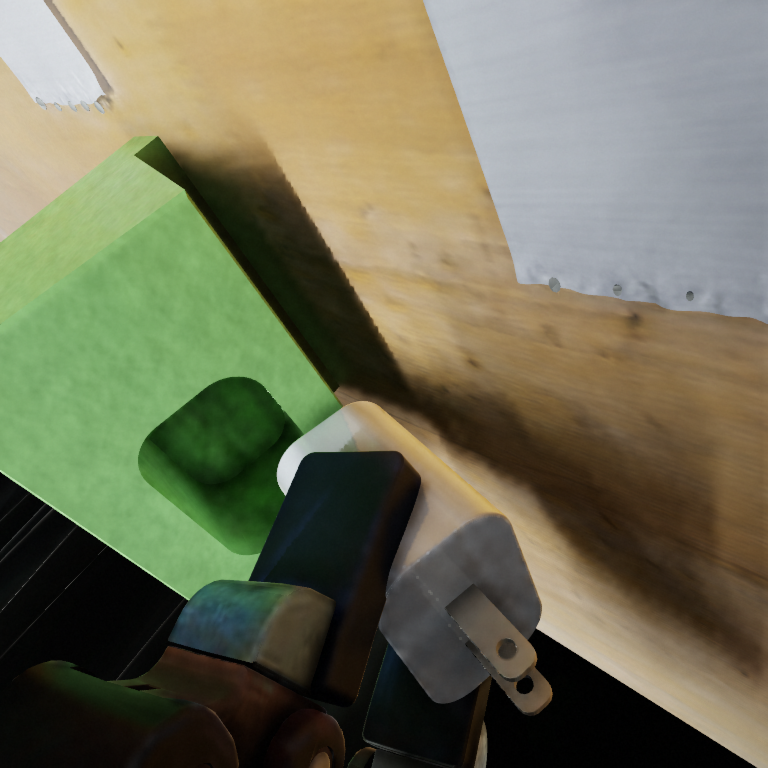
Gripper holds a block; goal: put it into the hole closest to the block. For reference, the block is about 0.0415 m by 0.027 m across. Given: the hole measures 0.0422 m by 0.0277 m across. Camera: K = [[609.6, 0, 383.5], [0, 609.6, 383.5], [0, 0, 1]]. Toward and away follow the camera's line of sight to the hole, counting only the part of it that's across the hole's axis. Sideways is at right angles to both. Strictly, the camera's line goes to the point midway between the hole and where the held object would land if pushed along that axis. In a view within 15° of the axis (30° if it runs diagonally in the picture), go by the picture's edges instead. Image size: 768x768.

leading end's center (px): (356, 486)
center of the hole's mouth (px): (246, 472)
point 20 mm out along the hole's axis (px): (284, 532)
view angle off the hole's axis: 39°
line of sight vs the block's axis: 45°
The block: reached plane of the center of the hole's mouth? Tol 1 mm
no
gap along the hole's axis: 3 mm
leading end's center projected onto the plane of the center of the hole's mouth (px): (349, 479)
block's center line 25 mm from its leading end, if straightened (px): (417, 557)
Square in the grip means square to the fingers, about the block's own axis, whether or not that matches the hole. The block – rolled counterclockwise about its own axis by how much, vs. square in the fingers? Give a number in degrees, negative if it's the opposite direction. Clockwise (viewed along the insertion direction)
-9
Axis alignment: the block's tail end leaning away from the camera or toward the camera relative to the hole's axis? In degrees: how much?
1° toward
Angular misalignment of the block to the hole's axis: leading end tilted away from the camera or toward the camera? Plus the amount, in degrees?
1° away
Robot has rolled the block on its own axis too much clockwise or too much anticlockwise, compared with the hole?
clockwise
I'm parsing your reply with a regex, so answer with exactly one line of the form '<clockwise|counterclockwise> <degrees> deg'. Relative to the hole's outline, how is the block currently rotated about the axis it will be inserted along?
clockwise 6 deg
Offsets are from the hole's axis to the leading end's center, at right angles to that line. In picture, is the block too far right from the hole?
Yes
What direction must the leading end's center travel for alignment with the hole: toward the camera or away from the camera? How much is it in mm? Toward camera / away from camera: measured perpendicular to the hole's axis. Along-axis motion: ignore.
19 mm toward
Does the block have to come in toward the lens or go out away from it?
in
